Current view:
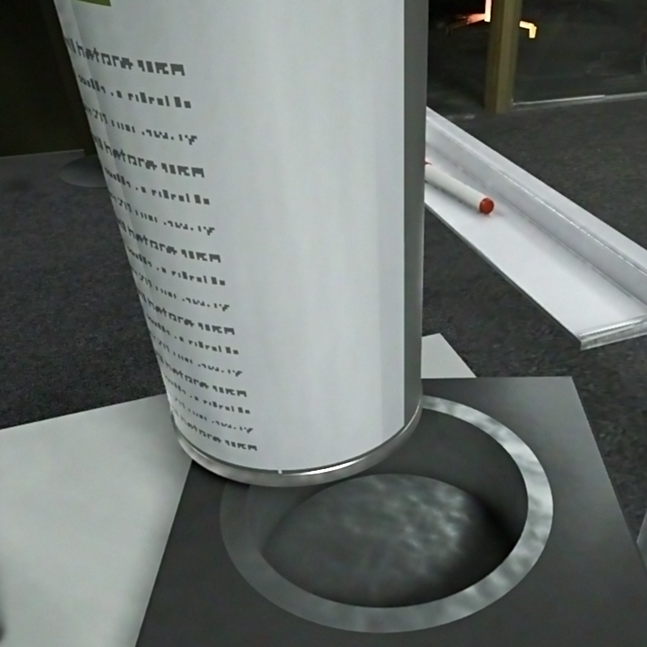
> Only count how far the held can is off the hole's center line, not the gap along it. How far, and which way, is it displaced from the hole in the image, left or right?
20.6 mm left
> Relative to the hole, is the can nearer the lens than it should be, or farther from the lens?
Farther
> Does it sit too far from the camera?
Yes.
